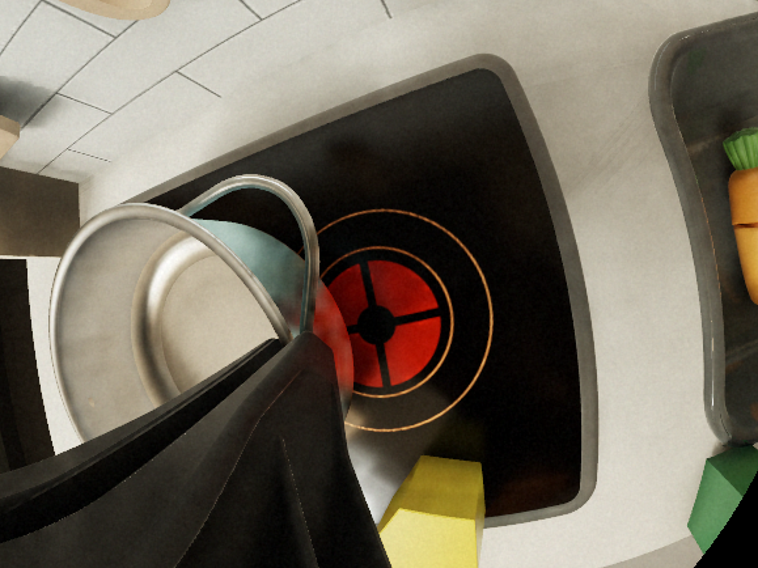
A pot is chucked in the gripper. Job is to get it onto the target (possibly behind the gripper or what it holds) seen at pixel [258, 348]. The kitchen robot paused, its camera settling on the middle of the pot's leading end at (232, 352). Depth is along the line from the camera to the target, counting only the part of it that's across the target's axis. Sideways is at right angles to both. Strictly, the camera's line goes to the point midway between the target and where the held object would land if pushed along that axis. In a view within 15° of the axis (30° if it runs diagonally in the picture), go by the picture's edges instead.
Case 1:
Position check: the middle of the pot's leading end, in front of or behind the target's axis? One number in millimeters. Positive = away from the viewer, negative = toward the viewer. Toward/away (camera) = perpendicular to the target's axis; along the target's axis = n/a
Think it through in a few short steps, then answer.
Leading end at (232, 352), target at (258, 348)
Gap along the axis ≈ 17.3 mm
Pushed straight on, it lands at (254, 346)
Its miss has a component of 2.7 px away from the viewer
Scale that way ≈ 1.79 px/mm
Offset = 2.7 / 1.79 = 1.5 mm
Answer: 1.5

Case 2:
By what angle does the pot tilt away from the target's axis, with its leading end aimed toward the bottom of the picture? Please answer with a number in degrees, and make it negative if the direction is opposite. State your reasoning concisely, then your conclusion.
Leading end at (232, 352)
50 mm back along its center line: (144, 391)
If it were straight, that would be at (141, 376)
The difference has a component of 16.2 px toward the bottom of the picture
At about 3.03 px/mm, that's 16.2 / 3.03 = 5.3 mm
Its back end leans asin(5.3 / 50) = 6° that way, so its leading end points toward the top of the picture
Answer: -6

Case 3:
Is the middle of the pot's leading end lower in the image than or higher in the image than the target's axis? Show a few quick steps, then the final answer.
Leading end at (232, 352), target at (258, 348)
Gap along the axis ≈ 17.3 mm
Pushed straight on, it lands at (254, 346)
Its miss has a component of 3.7 px toward the top of the picture
Scale that way ≈ 2.14 px/mm
Offset = 3.7 / 2.14 = 1.7 mm
Answer: higher

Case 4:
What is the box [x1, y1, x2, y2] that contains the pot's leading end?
[151, 236, 343, 453]

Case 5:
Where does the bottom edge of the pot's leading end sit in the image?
(274, 453)

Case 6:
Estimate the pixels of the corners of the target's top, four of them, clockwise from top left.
(85, 229), (493, 62), (579, 500), (124, 479)

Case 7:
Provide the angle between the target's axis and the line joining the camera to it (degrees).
34°
